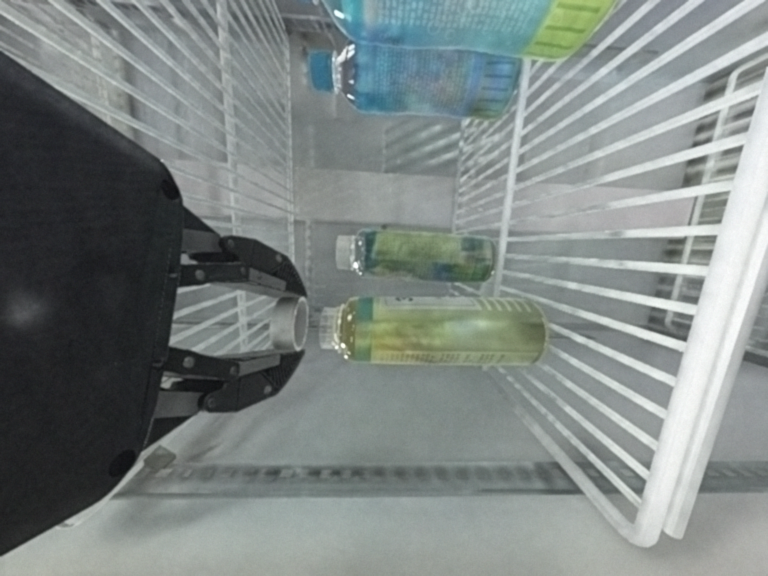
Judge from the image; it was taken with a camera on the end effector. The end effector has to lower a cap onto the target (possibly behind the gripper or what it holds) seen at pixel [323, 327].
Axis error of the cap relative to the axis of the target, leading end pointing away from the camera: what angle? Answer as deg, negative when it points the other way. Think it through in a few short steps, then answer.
Leading end at (301, 323)
10 mm back along its center line: (287, 323)
If it were straight, that would be at (287, 323)
The difference has a component of 0.1 px closer to the camera
At about 0.47 px/mm, that's 0.1 / 0.47 = 0.2 mm
Its rear end leans asin(0.2 / 10) = 1° that way, so its leading end points farther from the camera
Answer: 1
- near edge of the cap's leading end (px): (293, 323)
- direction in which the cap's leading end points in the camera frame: [1.00, 0.04, 0.08]
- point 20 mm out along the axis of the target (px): (299, 326)

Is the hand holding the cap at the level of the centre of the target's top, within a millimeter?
no
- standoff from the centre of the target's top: 12.7 mm
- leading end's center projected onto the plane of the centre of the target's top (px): (318, 323)
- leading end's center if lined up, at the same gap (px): (308, 326)
